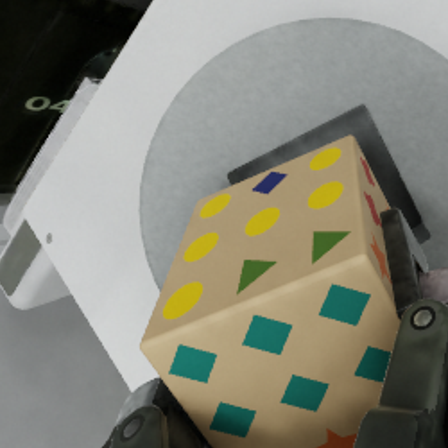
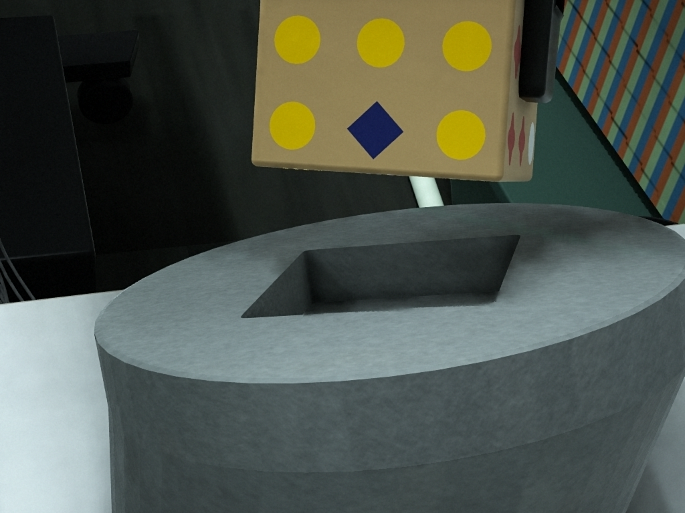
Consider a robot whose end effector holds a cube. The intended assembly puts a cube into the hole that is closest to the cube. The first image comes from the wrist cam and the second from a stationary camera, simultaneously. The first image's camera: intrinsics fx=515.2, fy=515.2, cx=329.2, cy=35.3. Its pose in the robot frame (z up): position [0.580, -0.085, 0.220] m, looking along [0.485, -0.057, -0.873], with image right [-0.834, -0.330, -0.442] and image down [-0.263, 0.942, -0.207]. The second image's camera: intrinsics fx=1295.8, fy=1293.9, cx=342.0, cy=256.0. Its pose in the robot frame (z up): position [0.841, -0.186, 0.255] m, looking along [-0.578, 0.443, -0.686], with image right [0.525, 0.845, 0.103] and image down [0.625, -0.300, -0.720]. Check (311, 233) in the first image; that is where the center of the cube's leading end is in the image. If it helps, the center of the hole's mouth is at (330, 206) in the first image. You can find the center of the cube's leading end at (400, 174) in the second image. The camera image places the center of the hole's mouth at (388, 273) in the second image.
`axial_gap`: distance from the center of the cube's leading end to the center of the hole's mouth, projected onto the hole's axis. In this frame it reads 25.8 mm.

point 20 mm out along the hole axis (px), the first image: (332, 226)
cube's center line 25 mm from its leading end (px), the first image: (308, 288)
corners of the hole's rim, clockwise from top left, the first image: (225, 173), (364, 102), (432, 237), (296, 309)
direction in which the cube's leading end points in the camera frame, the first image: [-0.01, -0.28, 0.96]
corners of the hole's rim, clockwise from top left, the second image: (304, 250), (521, 234), (494, 303), (238, 318)
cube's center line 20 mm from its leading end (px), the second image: (405, 92)
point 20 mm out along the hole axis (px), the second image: (378, 196)
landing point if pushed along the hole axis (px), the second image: (412, 275)
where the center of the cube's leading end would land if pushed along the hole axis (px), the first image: (310, 206)

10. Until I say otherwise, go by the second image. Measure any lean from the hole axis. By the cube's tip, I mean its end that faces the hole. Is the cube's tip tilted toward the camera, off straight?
Yes.

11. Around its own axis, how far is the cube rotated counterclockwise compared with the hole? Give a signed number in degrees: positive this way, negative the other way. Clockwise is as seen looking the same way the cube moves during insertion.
-1

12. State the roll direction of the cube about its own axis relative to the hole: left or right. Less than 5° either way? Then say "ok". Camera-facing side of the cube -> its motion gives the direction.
ok

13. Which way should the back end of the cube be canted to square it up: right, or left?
It should be canted left.

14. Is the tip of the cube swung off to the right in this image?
No.

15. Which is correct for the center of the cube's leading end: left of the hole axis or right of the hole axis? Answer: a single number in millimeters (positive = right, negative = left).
6

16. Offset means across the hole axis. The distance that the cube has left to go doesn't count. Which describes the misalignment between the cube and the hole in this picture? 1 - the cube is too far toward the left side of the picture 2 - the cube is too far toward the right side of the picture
2

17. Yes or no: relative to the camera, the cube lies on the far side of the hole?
No

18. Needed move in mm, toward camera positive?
-5 mm

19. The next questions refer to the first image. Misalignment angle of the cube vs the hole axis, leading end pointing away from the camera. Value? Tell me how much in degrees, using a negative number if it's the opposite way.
-15
